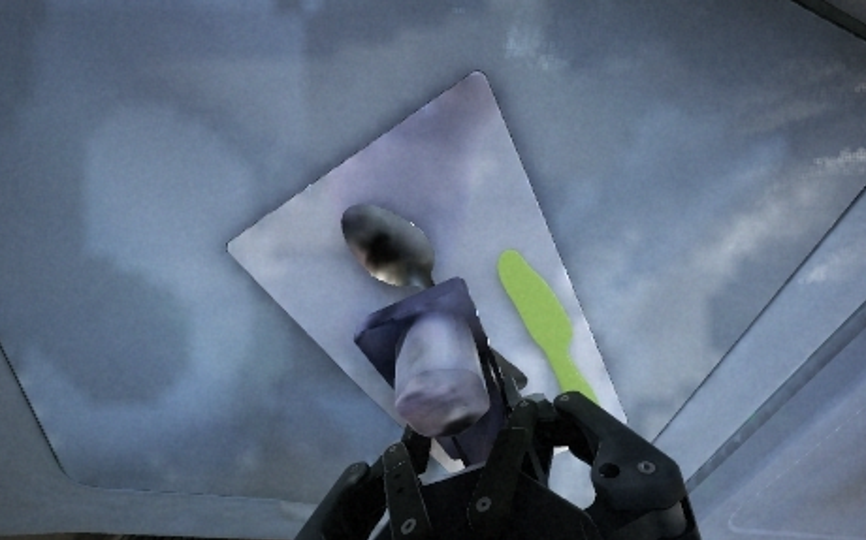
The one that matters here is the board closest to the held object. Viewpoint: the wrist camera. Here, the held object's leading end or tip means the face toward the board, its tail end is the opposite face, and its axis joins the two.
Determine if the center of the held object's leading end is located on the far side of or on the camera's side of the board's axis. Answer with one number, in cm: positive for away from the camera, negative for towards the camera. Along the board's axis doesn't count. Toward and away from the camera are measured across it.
0.13
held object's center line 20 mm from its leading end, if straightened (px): (458, 408)
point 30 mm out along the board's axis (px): (478, 389)
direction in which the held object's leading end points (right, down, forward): [-0.12, -0.57, 0.81]
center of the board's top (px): (471, 357)
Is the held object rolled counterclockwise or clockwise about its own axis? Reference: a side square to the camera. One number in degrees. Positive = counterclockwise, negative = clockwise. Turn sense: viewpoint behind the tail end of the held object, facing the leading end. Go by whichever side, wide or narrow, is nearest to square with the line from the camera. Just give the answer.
14.4
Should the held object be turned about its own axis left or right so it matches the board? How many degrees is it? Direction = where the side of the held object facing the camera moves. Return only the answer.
8.9° left
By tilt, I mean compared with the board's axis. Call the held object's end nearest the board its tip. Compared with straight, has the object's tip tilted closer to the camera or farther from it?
Closer to the camera.
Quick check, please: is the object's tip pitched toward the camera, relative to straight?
Yes
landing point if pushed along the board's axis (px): (453, 362)
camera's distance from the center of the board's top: 20.1 cm
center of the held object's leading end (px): (455, 383)
